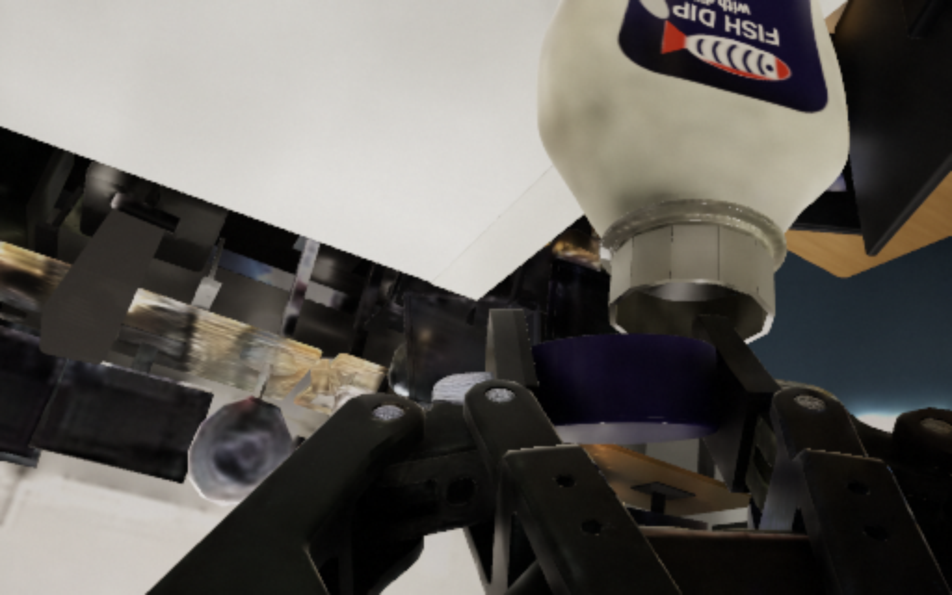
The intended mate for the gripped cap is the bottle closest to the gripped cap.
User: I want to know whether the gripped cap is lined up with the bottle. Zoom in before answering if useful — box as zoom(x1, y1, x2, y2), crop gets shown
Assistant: zoom(350, 30, 850, 530)
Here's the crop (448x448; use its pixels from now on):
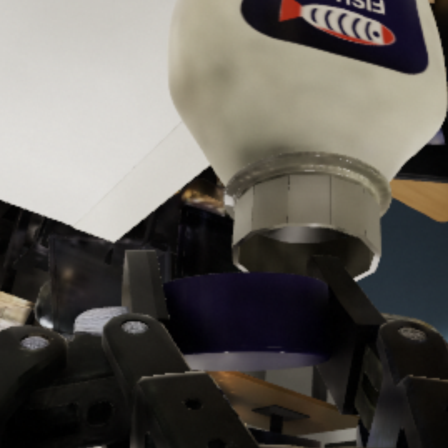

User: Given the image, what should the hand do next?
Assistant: Swing the gripped cap's back end 5° left and 12° toward the camera, pivoting on its leading end. Shift the gripped cap 15.2 mm right and 4.5 mm away from the camera. Then slide it straight on.
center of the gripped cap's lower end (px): [237, 290]
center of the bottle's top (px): [304, 259]
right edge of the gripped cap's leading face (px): [328, 287]
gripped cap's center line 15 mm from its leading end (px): [239, 354]
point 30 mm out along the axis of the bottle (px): [301, 378]
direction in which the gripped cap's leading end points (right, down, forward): [0.02, -0.96, 0.29]
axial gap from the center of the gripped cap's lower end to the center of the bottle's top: 11.5 mm
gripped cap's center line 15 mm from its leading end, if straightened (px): [232, 350]
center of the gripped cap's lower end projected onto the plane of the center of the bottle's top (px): [240, 247]
